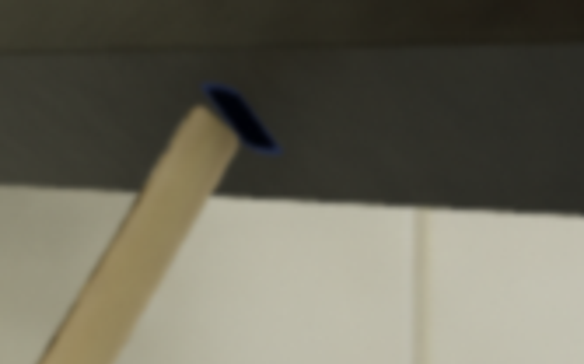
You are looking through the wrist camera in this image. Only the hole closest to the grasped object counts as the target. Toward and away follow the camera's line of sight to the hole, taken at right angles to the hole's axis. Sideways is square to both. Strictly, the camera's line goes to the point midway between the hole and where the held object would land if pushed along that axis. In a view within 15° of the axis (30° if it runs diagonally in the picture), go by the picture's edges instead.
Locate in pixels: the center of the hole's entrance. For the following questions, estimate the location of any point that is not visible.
(241, 119)

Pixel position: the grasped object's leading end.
(216, 123)

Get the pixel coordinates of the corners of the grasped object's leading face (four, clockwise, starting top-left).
(190, 105), (197, 101), (243, 140), (235, 144)

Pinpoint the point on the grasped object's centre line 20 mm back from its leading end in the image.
(105, 300)

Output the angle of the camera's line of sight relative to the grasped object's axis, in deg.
57 degrees

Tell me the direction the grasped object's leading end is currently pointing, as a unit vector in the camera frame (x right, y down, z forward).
[0.39, -0.71, 0.58]

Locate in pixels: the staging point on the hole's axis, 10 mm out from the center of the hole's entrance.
(181, 203)

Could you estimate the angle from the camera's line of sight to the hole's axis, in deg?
62 degrees

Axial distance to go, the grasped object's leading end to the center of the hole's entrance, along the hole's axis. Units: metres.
0.003 m

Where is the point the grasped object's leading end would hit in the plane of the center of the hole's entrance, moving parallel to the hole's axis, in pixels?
(232, 102)

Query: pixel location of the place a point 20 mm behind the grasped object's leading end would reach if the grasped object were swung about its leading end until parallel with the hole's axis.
(89, 300)

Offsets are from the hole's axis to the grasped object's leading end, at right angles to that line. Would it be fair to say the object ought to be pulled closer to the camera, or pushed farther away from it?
pushed

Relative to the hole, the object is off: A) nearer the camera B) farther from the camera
A

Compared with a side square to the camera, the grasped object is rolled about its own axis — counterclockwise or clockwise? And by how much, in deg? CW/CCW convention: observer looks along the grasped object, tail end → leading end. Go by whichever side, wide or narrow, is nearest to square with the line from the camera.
clockwise, 16 degrees

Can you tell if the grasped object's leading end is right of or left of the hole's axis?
left

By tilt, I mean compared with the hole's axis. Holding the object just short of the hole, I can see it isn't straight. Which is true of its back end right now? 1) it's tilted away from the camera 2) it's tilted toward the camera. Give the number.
2

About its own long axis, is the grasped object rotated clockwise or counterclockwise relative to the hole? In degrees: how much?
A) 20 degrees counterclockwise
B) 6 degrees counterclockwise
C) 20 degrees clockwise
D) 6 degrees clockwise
A

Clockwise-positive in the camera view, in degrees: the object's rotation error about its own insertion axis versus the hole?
-20°
